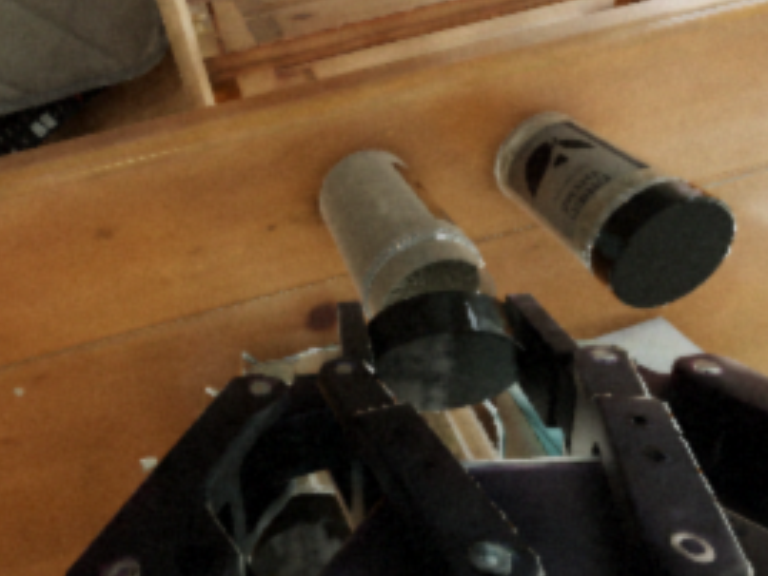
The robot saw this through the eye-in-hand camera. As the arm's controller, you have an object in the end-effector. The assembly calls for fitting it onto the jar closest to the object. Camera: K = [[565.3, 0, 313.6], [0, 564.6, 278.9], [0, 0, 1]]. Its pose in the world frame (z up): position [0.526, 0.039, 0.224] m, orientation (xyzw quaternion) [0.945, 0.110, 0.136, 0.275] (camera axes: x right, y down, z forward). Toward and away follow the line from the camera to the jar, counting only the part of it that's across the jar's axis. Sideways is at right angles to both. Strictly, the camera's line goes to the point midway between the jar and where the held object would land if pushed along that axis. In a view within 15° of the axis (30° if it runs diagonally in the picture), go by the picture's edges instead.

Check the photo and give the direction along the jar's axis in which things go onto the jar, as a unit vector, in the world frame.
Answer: [0.00, 0.00, -1.00]
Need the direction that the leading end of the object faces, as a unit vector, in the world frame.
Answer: [0.07, 0.32, -0.94]
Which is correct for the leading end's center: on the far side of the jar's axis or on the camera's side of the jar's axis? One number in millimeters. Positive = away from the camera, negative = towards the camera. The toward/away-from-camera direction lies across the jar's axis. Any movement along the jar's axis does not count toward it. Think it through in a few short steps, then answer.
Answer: Leading end at (437, 337), jar at (437, 309)
Gap along the axis ≈ 20.7 mm
Pushed straight on, it lands at (412, 295)
Its miss has a component of 24.6 px towards the camera
Scale that way ≈ 2.33 px/mm
Offset = 24.6 / 2.33 = 10.6 mm
Answer: -10.6
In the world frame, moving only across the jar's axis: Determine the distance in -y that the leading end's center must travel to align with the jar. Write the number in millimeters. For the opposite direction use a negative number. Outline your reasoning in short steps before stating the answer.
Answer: Move right ≈ 4.5 mm, along [0.68, 0.74, 0.00]
Move away from the camera ≈ 10.6 mm, along [0.74, -0.68, 0.00]
y: 4.5 × 0.74 + 10.6 × -0.68 = -3.9 mm
Answer: 3.9
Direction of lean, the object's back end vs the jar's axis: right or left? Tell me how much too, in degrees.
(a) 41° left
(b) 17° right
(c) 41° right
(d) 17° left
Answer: d
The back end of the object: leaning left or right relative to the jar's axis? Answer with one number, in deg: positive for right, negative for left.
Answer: -17
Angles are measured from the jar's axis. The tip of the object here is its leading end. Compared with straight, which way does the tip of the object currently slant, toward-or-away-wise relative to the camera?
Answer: Toward the camera
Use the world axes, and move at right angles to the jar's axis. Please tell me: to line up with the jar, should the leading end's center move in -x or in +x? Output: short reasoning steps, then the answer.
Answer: Move right ≈ 4.5 mm, along [0.68, 0.74, 0.00]
Move away from the camera ≈ 10.6 mm, along [0.74, -0.68, 0.00]
x: 4.5 × 0.68 + 10.6 × 0.74 = 10.9 mm
Answer: +x
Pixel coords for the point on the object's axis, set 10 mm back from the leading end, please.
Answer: (443, 367)
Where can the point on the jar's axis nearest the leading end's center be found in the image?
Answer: (464, 350)
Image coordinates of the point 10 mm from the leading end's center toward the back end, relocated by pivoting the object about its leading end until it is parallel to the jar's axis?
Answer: (450, 360)
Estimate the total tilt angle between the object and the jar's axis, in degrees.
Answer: 19°
